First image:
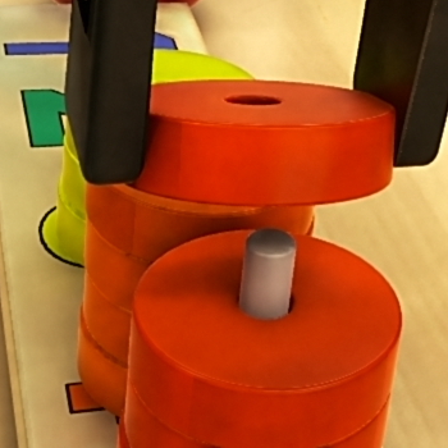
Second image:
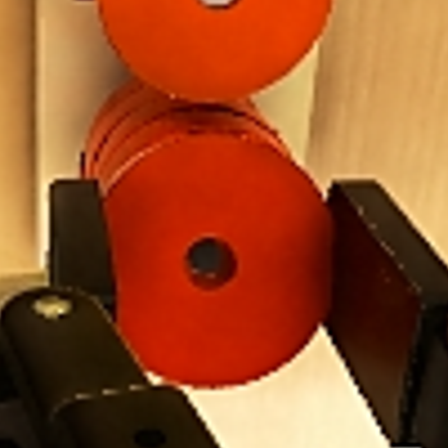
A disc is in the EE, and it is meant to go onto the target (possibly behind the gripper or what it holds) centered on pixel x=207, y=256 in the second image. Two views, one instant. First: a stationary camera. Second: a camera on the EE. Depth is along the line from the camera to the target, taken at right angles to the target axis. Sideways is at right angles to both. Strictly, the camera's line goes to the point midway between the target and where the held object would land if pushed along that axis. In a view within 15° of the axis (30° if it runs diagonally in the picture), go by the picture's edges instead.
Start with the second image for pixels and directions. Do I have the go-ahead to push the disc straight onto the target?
No. Swing the disc's back end 8 degrees to the left and 17 degrees away from the viewer, pivoting on its leading end. Move the disc 1.0 mm to the right and 3.9 mm away from the viewer. Then slide it straight on.
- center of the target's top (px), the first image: (271, 240)
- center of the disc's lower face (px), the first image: (254, 175)
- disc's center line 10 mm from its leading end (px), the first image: (258, 101)
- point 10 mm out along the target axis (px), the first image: (278, 175)
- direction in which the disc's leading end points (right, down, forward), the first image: [-0.06, 1.00, 0.06]
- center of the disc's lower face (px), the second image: (201, 257)
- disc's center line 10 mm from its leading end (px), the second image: (214, 262)
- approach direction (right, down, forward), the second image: [-0.03, -0.41, 0.91]
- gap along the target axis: 8.2 mm
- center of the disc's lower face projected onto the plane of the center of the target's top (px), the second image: (194, 237)
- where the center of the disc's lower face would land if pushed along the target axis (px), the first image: (248, 227)

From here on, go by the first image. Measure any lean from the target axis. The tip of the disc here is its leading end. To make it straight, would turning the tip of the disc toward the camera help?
No

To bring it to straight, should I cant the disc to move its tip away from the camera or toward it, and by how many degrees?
Tip away from the camera, 19°

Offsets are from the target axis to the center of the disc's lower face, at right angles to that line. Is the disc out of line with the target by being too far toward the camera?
No

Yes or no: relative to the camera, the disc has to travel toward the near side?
Yes
